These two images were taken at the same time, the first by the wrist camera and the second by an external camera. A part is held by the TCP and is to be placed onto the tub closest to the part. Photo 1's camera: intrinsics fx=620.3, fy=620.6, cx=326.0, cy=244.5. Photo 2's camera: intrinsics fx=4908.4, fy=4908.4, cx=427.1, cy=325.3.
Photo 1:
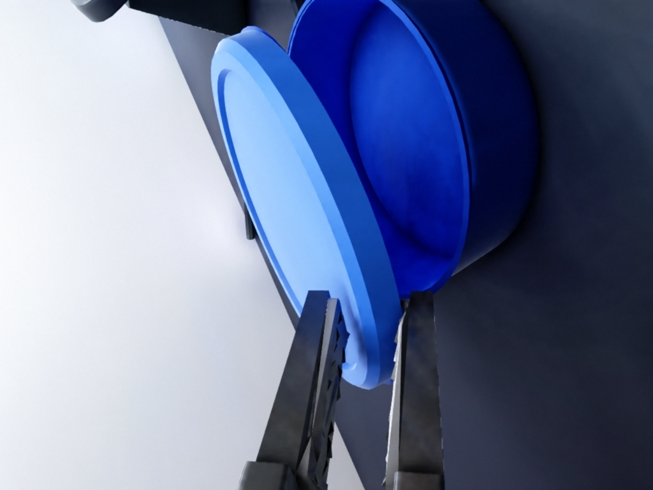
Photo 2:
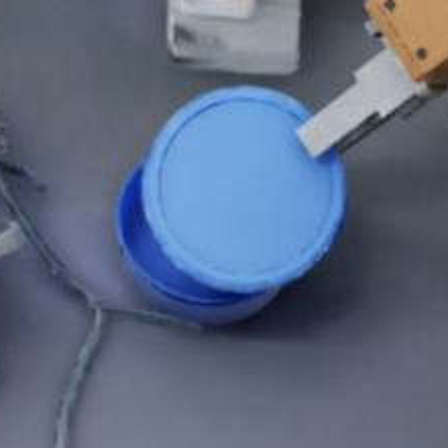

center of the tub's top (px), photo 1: (359, 147)
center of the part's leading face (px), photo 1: (311, 212)
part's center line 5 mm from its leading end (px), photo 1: (294, 219)
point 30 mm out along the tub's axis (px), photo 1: (264, 176)
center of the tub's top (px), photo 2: (210, 218)
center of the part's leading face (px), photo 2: (243, 191)
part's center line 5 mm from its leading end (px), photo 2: (244, 187)
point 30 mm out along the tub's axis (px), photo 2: (215, 185)
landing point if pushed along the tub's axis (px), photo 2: (239, 216)
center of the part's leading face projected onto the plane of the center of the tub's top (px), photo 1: (383, 187)
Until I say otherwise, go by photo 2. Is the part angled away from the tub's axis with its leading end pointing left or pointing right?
left
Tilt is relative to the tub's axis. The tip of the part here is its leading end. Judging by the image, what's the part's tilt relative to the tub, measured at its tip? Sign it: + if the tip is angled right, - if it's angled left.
-2°
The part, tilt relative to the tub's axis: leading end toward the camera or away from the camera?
away
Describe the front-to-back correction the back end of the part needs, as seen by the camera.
Leaning away from the camera
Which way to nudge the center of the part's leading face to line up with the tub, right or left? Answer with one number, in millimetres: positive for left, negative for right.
+13.6
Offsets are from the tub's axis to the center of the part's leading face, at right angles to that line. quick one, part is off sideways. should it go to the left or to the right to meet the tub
to the left
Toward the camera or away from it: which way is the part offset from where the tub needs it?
Away
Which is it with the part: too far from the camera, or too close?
Too far from the camera, 3.3 mm.
